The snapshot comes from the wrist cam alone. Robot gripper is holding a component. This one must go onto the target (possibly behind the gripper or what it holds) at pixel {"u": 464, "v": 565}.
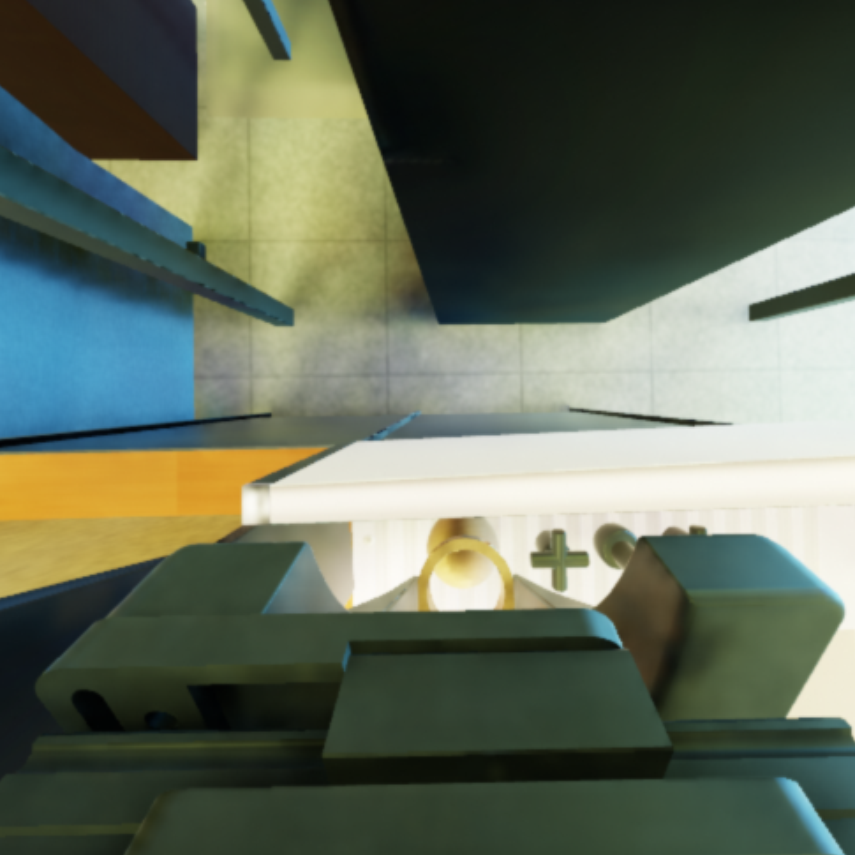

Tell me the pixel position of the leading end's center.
(465, 583)

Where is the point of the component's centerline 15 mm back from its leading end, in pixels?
(465, 592)

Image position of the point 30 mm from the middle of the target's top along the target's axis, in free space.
(467, 602)

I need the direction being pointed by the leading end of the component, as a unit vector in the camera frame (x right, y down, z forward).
[0.01, 0.32, 0.95]

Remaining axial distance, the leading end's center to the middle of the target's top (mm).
15.7 mm

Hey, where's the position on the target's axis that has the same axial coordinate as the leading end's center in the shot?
(466, 582)

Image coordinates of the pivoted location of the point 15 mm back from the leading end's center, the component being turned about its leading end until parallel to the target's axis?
(467, 604)

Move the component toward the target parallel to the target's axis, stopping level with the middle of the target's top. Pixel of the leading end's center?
(463, 566)

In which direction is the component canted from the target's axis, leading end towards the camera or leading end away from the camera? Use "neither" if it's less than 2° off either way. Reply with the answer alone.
Away

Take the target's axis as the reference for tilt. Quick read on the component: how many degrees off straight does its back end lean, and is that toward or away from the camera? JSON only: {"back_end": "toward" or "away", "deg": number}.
{"back_end": "toward", "deg": 18}

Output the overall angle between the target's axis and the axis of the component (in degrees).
18°
